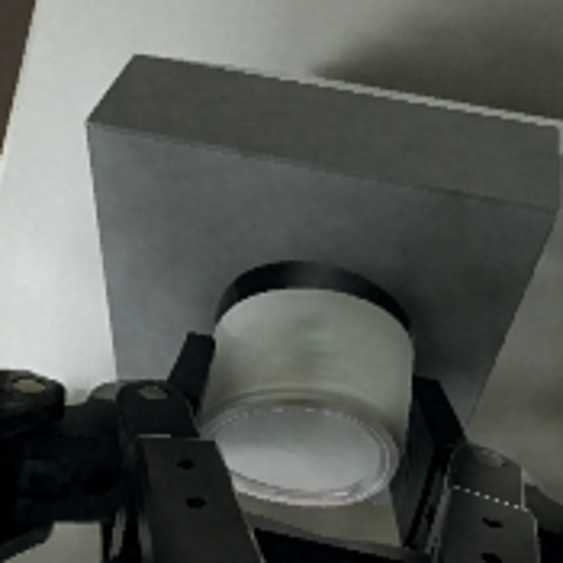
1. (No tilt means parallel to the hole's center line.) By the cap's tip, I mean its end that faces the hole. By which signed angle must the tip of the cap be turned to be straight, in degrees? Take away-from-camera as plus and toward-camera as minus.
+4°
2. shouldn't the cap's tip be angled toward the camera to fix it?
no
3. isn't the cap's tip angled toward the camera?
yes
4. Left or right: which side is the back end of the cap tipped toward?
Right
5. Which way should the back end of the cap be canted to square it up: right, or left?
It should be canted left.
